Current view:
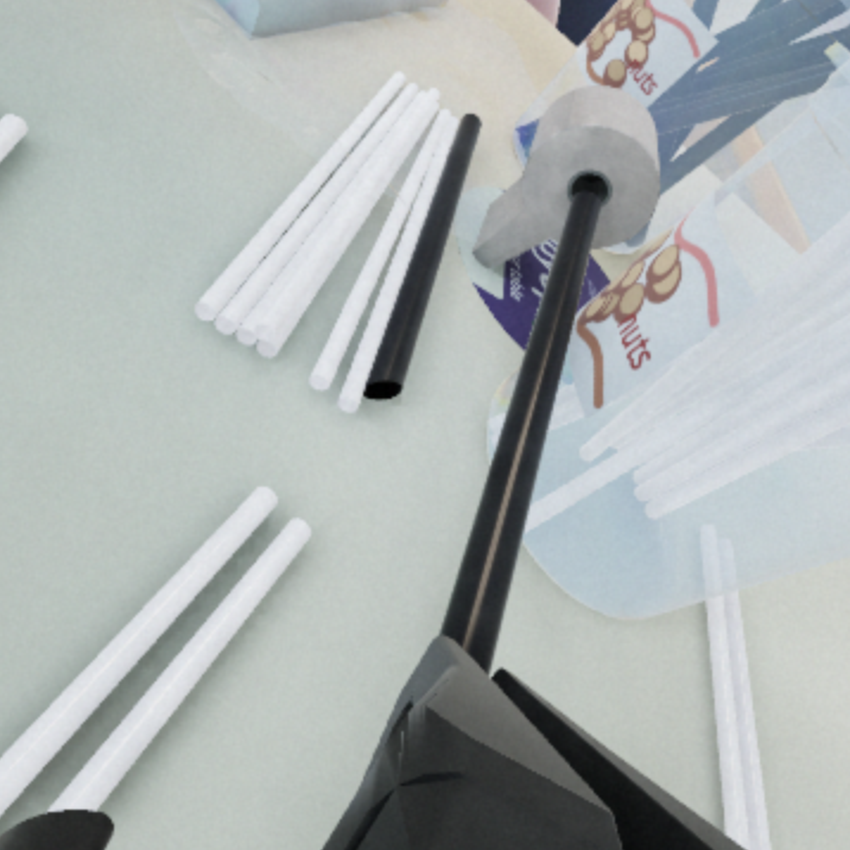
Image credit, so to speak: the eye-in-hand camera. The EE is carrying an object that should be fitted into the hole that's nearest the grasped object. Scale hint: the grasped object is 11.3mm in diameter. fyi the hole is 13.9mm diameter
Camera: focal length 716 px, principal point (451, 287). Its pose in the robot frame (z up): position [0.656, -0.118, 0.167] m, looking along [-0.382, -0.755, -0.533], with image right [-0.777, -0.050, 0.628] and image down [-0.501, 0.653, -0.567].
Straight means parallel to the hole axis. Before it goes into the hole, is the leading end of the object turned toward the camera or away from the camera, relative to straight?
toward
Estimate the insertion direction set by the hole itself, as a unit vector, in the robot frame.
[-0.20, -0.98, 0.00]
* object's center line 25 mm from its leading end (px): (575, 241)
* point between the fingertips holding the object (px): (457, 683)
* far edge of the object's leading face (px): (584, 217)
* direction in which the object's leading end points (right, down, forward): [0.28, -0.59, 0.76]
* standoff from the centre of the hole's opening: 12.6 mm
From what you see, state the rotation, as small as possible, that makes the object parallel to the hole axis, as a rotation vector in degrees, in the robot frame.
[6, -1, 0]
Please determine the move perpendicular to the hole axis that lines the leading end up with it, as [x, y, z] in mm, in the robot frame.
[-0.6, 0.1, 0.3]
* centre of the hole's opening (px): (589, 190)
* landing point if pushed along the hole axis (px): (587, 189)
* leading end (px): (585, 204)
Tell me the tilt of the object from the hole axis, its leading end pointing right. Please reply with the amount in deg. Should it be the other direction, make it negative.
4.3
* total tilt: 6.2 degrees
